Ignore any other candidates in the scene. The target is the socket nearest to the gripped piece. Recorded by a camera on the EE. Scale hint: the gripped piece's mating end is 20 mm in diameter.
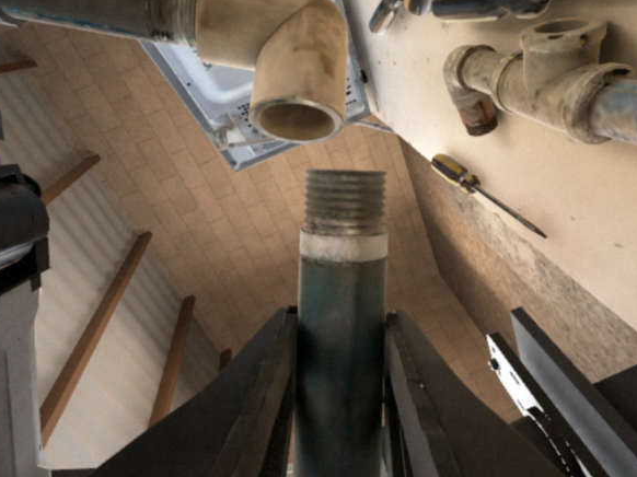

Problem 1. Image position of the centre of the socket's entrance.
[296, 123]

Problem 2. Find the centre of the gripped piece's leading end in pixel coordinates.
[345, 170]

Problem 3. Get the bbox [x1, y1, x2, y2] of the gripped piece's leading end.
[304, 168, 387, 171]

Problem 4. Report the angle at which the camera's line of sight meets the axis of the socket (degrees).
62°

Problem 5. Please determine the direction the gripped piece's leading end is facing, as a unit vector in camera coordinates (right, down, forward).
[0.03, -1.00, 0.01]

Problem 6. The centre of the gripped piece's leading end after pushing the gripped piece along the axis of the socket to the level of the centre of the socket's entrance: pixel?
[348, 107]

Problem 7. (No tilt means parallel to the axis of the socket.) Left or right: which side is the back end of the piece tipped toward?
Right

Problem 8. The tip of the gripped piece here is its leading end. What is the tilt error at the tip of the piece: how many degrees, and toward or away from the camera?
21° toward the camera

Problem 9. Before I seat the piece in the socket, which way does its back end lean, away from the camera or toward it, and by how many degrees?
Away from the camera, by 21 degrees.

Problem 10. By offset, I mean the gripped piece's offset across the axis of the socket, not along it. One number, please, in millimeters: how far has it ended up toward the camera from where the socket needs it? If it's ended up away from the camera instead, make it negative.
+11.1 mm

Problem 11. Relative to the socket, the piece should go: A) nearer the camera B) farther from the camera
B
